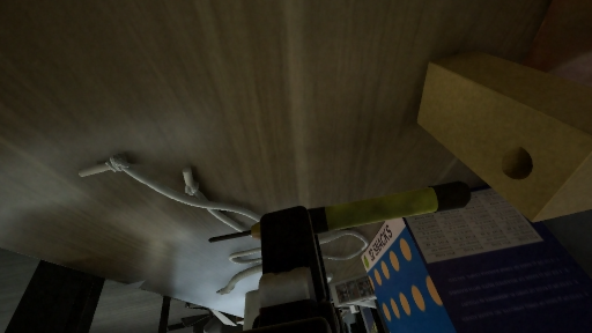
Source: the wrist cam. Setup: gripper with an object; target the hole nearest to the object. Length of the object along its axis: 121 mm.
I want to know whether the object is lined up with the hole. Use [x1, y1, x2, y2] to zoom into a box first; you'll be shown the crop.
[260, 33, 560, 333]
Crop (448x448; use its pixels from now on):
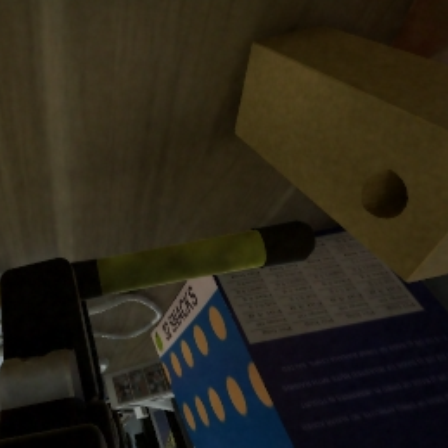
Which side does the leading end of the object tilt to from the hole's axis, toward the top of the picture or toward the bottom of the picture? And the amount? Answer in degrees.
4 deg down
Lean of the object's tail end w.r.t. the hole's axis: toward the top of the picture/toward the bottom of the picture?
up
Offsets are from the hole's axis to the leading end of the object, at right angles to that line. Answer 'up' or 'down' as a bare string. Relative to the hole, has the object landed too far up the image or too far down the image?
down
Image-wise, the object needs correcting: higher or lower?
Higher
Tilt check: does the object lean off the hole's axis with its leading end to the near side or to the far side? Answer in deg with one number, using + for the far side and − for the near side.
-6
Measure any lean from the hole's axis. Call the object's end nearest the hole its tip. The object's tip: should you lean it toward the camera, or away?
away
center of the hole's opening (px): (383, 194)
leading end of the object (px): (306, 239)
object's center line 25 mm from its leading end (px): (215, 252)
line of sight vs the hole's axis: 47 deg
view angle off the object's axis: 62 deg
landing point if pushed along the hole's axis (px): (393, 219)
